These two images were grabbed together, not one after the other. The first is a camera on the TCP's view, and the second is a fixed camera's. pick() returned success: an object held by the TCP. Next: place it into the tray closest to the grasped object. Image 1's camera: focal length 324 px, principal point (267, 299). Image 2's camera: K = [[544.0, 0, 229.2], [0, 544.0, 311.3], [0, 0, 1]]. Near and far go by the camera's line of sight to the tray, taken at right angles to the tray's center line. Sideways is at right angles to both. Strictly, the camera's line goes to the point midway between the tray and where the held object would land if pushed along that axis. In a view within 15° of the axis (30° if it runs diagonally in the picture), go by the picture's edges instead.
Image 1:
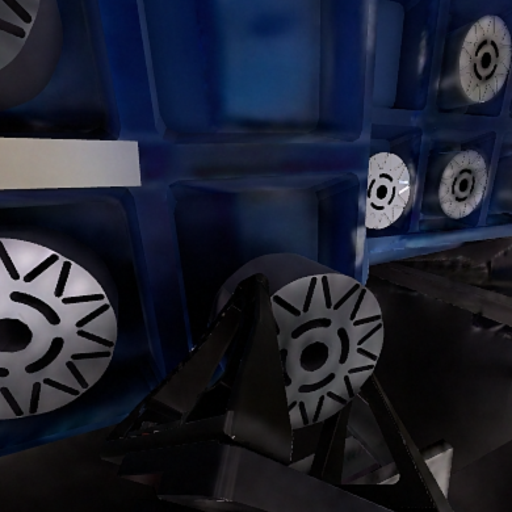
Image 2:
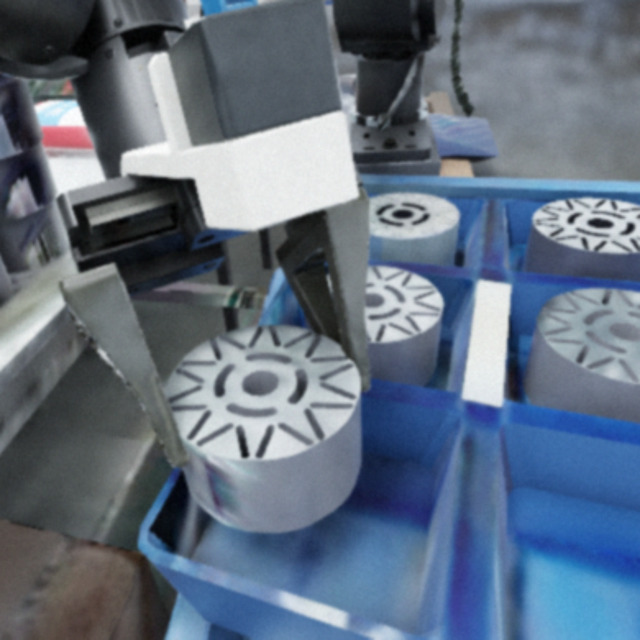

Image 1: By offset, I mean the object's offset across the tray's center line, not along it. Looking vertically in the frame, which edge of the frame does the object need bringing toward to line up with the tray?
The top edge
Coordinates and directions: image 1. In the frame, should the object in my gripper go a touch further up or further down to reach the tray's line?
up
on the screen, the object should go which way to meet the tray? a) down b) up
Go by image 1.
b
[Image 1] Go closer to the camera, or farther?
Closer.
